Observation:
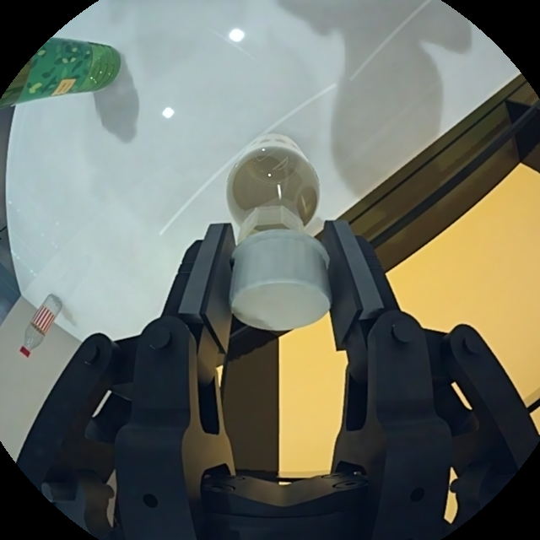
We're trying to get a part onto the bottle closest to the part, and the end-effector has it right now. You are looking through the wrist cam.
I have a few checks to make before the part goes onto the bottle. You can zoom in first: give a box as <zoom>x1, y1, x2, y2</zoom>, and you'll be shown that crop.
<zoom>200, 190, 370, 360</zoom>
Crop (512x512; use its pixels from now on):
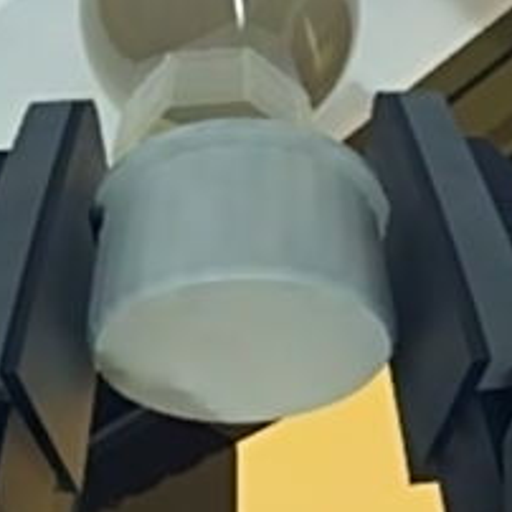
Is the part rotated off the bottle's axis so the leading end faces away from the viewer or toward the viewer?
Toward
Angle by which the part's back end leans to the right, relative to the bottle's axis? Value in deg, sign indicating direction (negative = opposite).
0
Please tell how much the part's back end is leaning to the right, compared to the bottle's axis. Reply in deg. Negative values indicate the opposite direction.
0
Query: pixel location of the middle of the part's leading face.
(239, 233)
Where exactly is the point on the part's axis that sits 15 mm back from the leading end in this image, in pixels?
(242, 353)
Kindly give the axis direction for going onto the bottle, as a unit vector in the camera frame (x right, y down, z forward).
[0.02, -0.64, 0.77]
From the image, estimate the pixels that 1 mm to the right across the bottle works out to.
8.2
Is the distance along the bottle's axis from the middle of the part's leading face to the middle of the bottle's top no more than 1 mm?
No
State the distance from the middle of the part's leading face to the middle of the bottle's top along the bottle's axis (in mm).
9.9 mm
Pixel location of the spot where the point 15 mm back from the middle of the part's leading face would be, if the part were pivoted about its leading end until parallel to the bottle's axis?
(241, 336)
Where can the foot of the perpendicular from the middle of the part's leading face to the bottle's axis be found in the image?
(216, 234)
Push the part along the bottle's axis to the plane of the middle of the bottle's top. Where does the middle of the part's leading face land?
(237, 181)
